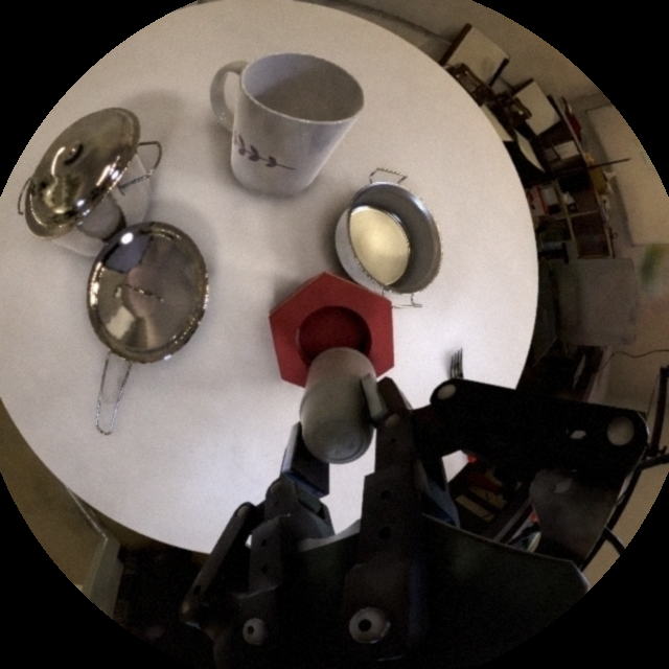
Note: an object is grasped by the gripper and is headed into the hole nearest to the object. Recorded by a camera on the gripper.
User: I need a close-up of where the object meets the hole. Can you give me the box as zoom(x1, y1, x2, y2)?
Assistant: zoom(180, 240, 440, 500)
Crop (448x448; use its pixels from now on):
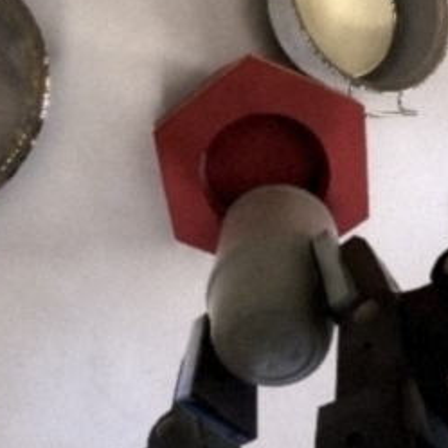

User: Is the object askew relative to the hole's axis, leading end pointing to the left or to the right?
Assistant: Right
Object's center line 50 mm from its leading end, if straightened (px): (287, 326)

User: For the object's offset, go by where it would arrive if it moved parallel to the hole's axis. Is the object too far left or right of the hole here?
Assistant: right

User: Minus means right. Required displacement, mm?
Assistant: 2.8 mm

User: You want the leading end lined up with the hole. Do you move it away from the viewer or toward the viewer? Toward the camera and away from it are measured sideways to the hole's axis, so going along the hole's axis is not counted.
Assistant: Toward

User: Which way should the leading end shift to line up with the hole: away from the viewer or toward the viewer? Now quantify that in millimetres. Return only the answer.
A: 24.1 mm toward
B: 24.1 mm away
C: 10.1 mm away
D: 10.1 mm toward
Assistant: A
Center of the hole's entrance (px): (265, 177)
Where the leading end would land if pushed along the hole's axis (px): (277, 234)
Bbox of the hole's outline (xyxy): [200, 113, 330, 235]
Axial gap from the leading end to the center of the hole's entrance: 5.5 mm
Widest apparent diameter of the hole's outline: 130 px
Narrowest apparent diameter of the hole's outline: 122 px

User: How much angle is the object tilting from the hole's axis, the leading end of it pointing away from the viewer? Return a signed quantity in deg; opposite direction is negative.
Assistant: +9

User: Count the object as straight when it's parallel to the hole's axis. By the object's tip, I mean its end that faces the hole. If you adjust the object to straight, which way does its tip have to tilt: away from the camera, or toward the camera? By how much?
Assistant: Toward the camera, 9 degrees
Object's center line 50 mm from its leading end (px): (274, 303)
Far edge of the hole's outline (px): (270, 235)
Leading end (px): (278, 241)
